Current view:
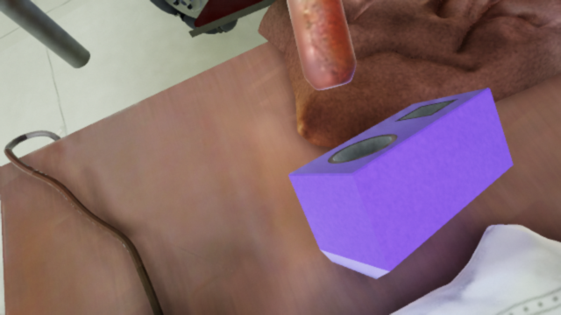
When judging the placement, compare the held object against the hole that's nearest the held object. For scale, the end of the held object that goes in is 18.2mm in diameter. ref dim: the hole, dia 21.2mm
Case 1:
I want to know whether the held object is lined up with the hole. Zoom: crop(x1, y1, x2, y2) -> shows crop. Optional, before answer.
crop(270, 0, 500, 230)
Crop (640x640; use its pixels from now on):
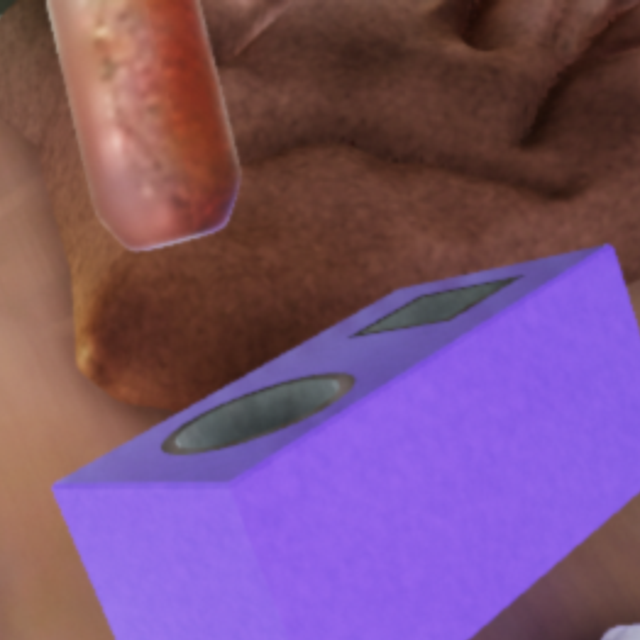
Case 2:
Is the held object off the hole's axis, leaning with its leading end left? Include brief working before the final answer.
Leading end at (178, 241)
20 mm back along its center line: (140, 79)
If it were straight, that would be at (118, 85)
The difference has a component of 23.1 px right
At about 8.53 px/mm, that's 23.1 / 8.53 = 2.7 mm
Its rear end leans asin(2.7 / 20) = 8° that way, so its leading end points left
So: Yes
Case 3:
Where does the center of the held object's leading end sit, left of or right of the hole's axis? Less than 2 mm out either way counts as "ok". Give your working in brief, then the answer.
Leading end at (178, 241), hole at (255, 412)
Gap along the axis ≈ 23.4 mm
Pushed straight in, it lands at (244, 414)
Its miss has a component of 10.6 px left
Scale that way ≈ 8.1 px/mm
Offset = 10.6 / 8.1 = 1.3 mm
So: ok
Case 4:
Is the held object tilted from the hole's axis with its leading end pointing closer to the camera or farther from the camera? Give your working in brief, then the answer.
If it were straight, the held object would be seen about 87° from end-on
It's seen about 93° from end-on
Its rear end leans 93 - 87 = 6° farther from the camera, so its leading end points closer to the camera
So: Closer
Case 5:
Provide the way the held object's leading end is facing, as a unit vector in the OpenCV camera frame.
[0.24, 0.96, 0.10]
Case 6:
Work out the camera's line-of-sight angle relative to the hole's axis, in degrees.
77 deg
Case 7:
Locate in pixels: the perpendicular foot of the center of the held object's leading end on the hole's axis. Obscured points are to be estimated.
(188, 238)
